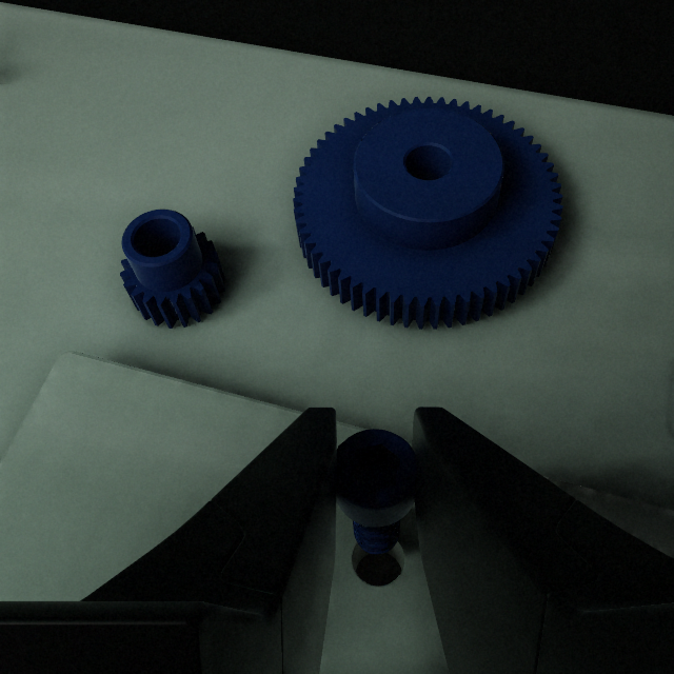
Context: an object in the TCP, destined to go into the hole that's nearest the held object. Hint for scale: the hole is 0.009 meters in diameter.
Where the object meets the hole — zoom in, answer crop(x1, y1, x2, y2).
crop(300, 420, 480, 600)
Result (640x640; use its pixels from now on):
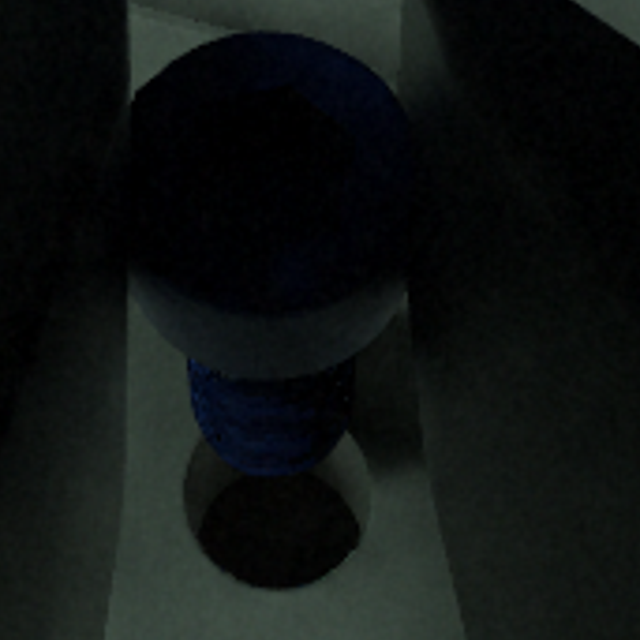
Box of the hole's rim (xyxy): [186, 401, 369, 586]
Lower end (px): (271,395)
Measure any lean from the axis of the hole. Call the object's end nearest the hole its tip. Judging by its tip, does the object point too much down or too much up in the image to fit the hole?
down
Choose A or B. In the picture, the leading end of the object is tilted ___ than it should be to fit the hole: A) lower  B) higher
A
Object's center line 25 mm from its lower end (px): (266,194)
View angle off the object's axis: 19 degrees
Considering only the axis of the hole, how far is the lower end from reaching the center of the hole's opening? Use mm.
Hard to tell from nearly end-on: roughly 0 to 7 mm. A side view would help.
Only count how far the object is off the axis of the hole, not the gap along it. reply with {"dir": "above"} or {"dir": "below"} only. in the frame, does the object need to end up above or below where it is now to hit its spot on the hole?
{"dir": "below"}
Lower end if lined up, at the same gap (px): (276,473)
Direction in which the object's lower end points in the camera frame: [0.05, 0.55, 0.84]
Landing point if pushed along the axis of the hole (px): (272,416)
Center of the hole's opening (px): (277,492)
